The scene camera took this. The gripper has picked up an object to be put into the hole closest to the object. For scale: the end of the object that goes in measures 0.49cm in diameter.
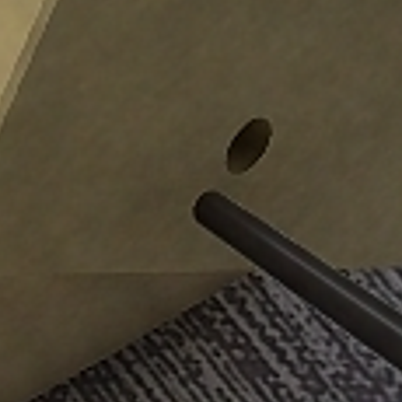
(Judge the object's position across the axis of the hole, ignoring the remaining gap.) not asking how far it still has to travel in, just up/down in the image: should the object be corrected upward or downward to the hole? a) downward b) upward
b
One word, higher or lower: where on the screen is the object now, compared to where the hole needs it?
lower
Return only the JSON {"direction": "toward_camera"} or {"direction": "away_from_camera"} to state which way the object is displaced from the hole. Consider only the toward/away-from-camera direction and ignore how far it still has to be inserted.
{"direction": "toward_camera"}
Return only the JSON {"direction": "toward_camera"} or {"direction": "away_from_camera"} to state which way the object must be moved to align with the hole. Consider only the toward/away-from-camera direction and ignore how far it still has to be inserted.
{"direction": "away_from_camera"}
